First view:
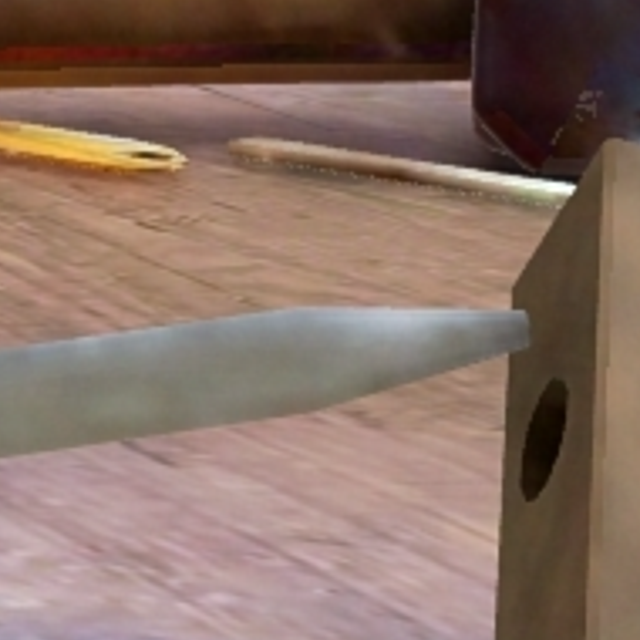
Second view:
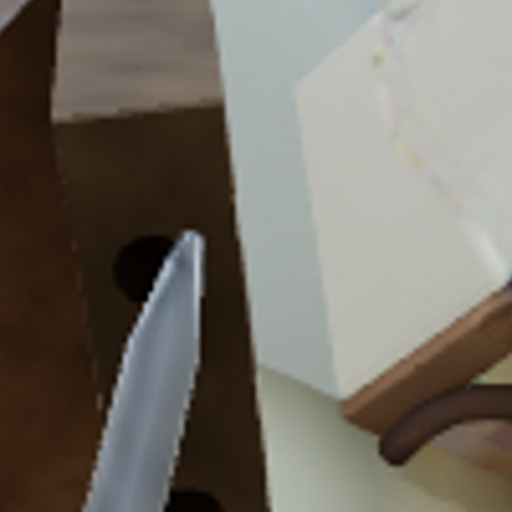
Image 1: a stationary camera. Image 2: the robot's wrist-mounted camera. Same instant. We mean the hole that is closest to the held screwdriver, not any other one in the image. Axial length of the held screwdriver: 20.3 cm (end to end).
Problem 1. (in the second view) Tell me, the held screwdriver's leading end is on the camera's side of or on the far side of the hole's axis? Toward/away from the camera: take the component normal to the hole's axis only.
Camera's side

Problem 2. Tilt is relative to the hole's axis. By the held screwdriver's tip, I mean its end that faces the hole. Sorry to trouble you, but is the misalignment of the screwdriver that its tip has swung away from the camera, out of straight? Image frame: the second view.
No

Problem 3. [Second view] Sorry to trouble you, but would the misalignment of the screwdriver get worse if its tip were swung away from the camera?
No
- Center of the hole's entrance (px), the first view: [543, 438]
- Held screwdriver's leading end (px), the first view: [525, 329]
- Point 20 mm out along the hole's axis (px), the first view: [179, 343]
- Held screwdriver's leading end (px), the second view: [190, 239]
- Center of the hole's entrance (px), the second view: [153, 271]
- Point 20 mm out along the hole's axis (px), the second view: [155, 403]
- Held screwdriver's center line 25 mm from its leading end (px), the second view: [124, 485]
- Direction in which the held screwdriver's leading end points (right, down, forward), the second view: [0.28, -0.78, 0.56]
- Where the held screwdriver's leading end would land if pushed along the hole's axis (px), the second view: [189, 225]
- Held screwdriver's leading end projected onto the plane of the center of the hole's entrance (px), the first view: [570, 341]
